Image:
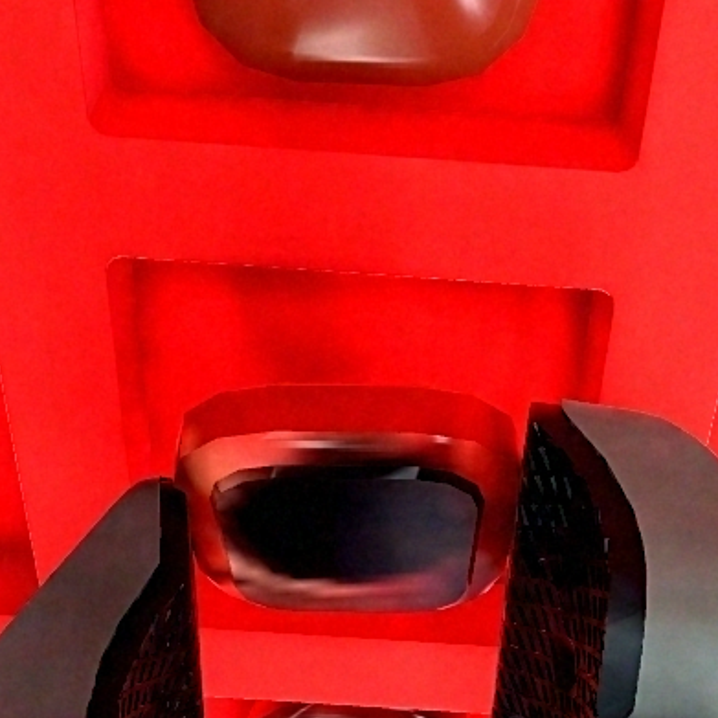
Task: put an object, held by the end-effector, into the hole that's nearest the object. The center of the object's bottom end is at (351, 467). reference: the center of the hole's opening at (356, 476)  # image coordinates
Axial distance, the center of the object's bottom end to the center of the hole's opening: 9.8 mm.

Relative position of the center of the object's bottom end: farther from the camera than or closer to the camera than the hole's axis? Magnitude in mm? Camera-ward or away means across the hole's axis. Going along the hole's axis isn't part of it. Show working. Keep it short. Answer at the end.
Leading end at (351, 467), hole at (356, 476)
Gap along the axis ≈ 9.8 mm
Pushed straight in, it lands at (354, 412)
Its miss has a component of 64.0 px closer to the camera
Scale that way ≈ 7.24 px/mm
Offset = 64.0 / 7.24 = 8.8 mm
Final answer: Closer, 8.8 mm

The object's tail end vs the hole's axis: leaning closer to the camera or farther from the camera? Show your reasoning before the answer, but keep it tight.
If it were straight, the object would be seen about 38° from end-on
It's seen about 62° from end-on
Its tail end leans 62 - 38 = 24° farther from the camera, so its leading end points closer to the camera
Final answer: Farther

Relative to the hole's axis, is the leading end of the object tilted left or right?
Left

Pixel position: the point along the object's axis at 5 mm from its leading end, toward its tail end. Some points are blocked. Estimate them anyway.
(350, 511)

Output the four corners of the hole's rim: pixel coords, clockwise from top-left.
(103, 258), (624, 282), (557, 650), (142, 632)

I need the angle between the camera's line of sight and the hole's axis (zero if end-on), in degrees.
38°

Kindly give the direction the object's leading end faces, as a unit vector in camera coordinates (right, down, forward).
[0.01, -0.89, 0.46]

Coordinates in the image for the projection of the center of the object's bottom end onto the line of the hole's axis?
(353, 533)

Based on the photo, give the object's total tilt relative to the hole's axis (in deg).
24°
